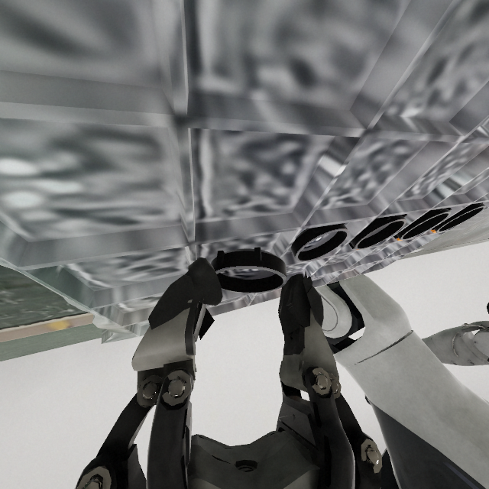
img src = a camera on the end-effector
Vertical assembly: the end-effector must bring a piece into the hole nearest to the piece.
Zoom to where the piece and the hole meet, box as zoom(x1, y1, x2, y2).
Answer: zoom(130, 100, 350, 320)
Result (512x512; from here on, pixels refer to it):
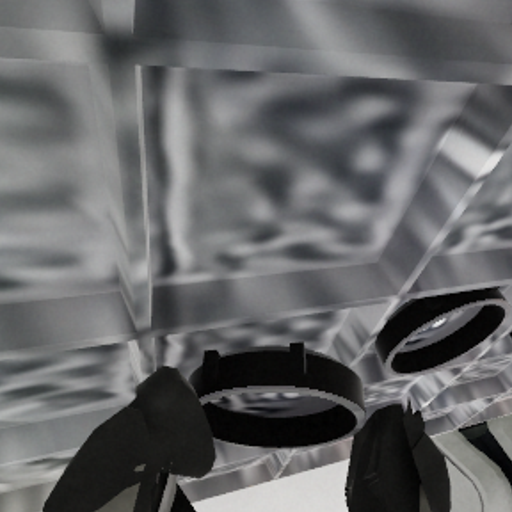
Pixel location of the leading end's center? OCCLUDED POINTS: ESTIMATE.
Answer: (274, 382)
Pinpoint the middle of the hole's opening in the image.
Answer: (264, 371)
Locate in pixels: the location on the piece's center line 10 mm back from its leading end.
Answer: (274, 417)
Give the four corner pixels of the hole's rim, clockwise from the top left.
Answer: (151, 337), (392, 301), (331, 391), (156, 429)
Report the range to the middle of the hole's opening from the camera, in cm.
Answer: 13.0 cm
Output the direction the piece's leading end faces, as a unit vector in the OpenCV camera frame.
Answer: [0.02, -0.86, 0.51]
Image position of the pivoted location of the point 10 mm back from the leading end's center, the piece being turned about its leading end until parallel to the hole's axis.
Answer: (286, 415)
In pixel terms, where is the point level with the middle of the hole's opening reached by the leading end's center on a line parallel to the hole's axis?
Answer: (264, 354)
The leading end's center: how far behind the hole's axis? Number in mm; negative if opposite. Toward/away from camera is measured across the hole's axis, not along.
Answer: -11
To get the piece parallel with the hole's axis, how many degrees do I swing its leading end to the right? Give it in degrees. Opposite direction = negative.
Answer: -19
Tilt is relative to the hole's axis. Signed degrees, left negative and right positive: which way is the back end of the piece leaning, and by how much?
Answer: -19°
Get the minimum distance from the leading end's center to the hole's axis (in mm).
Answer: 11 mm
